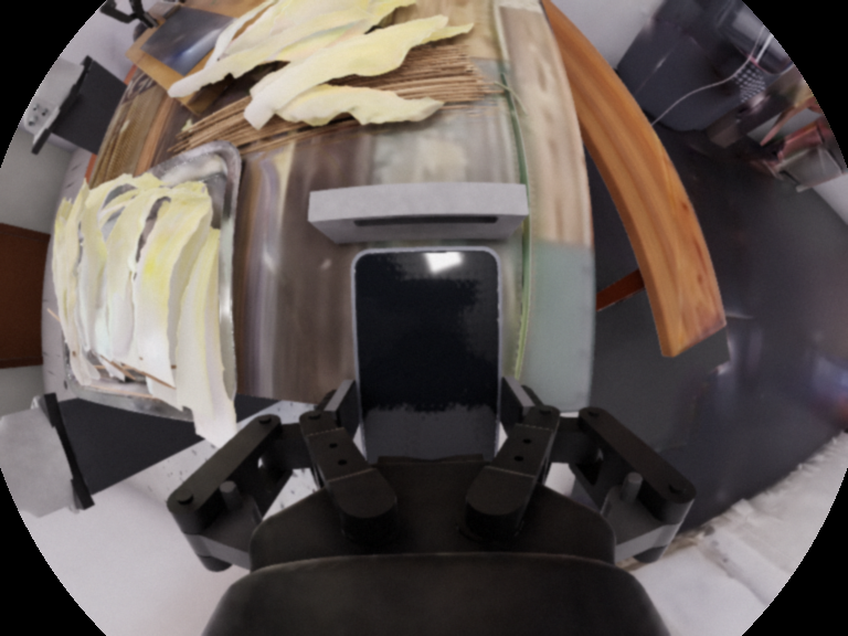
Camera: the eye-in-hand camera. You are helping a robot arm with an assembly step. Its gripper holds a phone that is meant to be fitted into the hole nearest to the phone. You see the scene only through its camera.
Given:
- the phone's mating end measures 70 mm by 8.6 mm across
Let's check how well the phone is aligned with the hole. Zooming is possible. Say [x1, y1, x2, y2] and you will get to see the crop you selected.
[230, 160, 650, 580]
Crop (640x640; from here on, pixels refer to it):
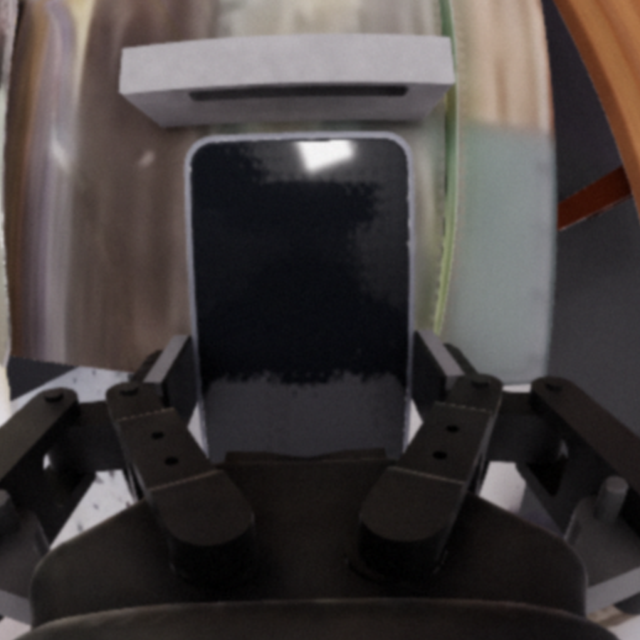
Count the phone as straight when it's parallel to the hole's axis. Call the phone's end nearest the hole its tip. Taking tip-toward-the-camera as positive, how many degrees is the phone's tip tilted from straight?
5 degrees
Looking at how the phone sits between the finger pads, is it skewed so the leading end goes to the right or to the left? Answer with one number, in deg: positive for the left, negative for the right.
0
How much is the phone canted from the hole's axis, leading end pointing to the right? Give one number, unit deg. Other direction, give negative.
0
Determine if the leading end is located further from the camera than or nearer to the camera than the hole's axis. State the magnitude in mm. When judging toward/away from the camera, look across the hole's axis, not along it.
nearer, 6 mm
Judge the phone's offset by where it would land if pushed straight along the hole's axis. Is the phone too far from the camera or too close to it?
Too close to the camera, by 6 mm.
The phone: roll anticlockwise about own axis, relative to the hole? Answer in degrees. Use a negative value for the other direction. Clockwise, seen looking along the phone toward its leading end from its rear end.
-2
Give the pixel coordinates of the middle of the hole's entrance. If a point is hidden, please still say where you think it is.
(298, 91)
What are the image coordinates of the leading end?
(298, 133)
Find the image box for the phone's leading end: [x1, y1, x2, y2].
[197, 130, 400, 138]
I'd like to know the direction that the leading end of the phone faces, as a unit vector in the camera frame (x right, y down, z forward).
[-0.02, -1.00, -0.07]
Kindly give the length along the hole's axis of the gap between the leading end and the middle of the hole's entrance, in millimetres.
16 mm
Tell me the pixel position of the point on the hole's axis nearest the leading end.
(298, 137)
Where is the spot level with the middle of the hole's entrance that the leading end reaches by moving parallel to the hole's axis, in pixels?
(297, 85)
